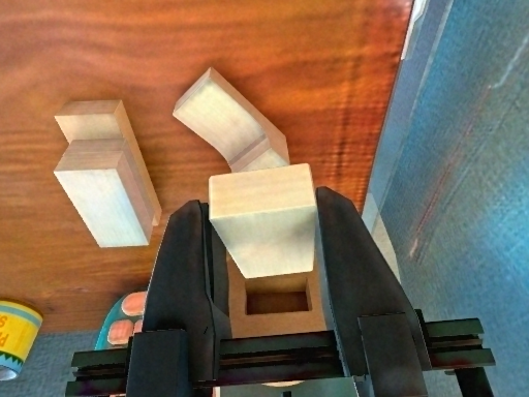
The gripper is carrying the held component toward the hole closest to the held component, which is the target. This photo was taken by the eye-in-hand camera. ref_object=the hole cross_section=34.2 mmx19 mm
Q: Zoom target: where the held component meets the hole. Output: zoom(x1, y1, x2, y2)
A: zoom(150, 60, 450, 360)
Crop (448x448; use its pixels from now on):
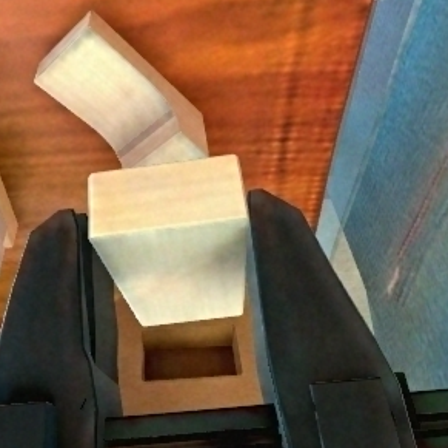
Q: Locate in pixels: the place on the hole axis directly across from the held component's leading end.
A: (189, 297)
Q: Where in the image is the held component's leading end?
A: (189, 297)
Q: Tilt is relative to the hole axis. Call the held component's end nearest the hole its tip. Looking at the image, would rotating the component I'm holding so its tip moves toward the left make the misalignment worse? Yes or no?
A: No
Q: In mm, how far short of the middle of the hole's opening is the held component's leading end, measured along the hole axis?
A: 34 mm
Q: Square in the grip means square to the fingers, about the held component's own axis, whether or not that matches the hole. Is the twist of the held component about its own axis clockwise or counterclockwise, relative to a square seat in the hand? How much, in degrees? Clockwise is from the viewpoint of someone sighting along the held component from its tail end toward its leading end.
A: 1° counterclockwise
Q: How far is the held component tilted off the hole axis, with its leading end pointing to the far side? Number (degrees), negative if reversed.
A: 16
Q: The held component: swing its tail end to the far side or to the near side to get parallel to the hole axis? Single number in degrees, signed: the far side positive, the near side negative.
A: 16
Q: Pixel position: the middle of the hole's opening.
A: (190, 351)
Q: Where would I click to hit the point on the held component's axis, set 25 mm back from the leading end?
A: (182, 266)
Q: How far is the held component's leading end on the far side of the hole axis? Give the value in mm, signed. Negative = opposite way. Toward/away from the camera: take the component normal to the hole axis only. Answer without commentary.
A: 0
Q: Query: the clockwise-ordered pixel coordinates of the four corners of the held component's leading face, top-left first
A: (139, 280), (235, 268), (243, 315), (141, 327)
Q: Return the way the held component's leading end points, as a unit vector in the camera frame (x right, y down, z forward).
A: [0.11, 0.48, 0.87]
